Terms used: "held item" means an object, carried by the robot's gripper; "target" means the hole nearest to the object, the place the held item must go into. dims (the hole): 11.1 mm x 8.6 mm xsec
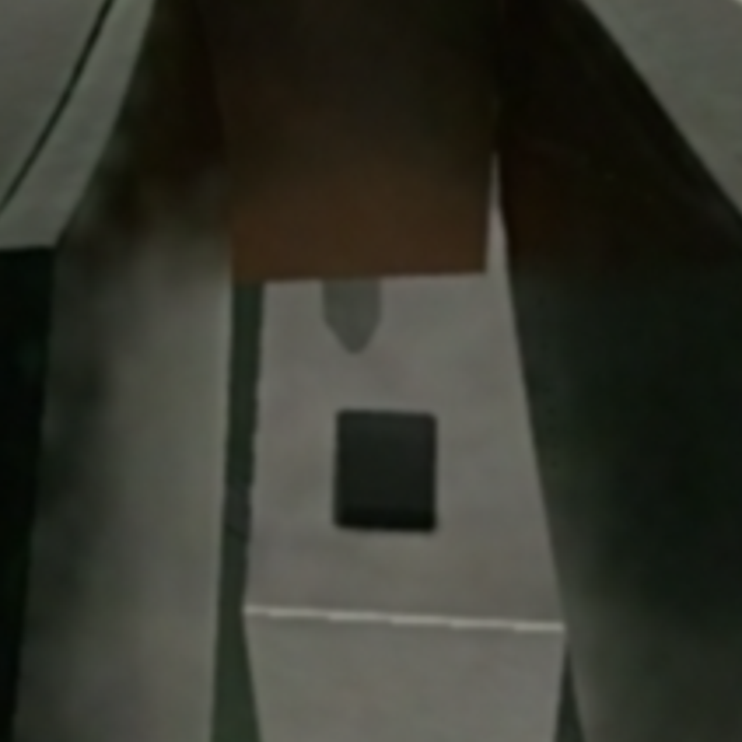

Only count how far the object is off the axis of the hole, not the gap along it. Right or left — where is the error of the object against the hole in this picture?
Left
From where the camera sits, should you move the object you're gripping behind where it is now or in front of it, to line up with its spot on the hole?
Behind
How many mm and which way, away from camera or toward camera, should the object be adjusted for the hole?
5.8 mm away from the camera.
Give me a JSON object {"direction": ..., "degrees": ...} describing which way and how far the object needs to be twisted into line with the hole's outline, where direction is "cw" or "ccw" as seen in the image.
{"direction": "cw", "degrees": 5}
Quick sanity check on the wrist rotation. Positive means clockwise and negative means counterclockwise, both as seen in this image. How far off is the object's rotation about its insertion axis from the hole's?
-5°
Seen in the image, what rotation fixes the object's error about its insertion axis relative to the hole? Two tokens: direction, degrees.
clockwise 5
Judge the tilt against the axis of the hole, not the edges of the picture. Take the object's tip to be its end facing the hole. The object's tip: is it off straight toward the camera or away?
Away, by 3°.
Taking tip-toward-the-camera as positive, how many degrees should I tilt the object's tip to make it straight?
3 degrees
